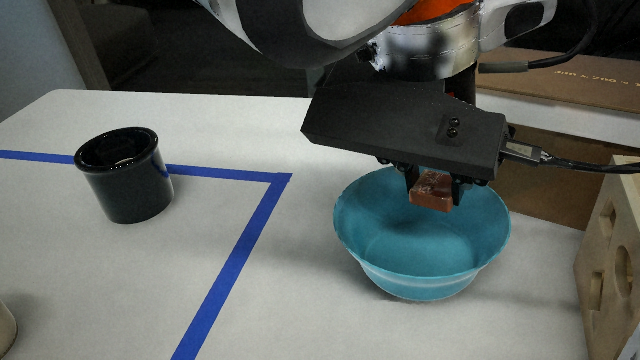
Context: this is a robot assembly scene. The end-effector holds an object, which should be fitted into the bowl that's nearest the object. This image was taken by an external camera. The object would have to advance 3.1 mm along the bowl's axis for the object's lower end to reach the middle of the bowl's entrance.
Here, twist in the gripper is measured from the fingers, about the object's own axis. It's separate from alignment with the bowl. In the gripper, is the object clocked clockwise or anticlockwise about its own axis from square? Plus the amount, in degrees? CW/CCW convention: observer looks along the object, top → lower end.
Clockwise, 1°
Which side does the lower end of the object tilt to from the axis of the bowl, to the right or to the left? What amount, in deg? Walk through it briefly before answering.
Lower end at (436, 195)
10 mm back along its center line: (436, 188)
If it were straight, that would be at (437, 188)
The difference has a component of 0.2 px to the left
At about 0.99 px/mm, that's 0.2 / 0.99 = 0.2 mm
Its top leans asin(0.2 / 10) = 1° that way, so its lower end points to the right
So: Right, 1°
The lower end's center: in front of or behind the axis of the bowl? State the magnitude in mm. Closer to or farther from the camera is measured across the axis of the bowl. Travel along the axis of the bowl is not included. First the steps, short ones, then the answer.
Lower end at (436, 195), bowl at (418, 212)
Gap along the axis ≈ 3.1 mm
Pushed straight in, it lands at (436, 198)
Its miss has a component of 15.9 px away from the viewer
Scale that way ≈ 0.62 px/mm
Offset = 15.9 / 0.62 = 25.6 mm
So: Behind, 25.6 mm
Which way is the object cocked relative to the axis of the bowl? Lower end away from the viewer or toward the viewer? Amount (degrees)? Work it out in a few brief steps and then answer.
If it were straight, the object would be seen about 51° from end-on
It's seen about 50° from end-on
Its top leans 51 - 50 = 1° toward the viewer, so its lower end points away from the viewer
So: Away, 1°
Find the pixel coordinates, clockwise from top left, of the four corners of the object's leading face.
(424, 178), (464, 188), (450, 215), (408, 203)
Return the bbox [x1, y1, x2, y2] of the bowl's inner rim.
[335, 164, 508, 276]
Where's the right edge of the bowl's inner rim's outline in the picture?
(508, 219)
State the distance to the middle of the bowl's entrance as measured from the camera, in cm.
47.2 cm
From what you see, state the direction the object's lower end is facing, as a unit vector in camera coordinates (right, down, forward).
[0.11, 0.79, 0.60]
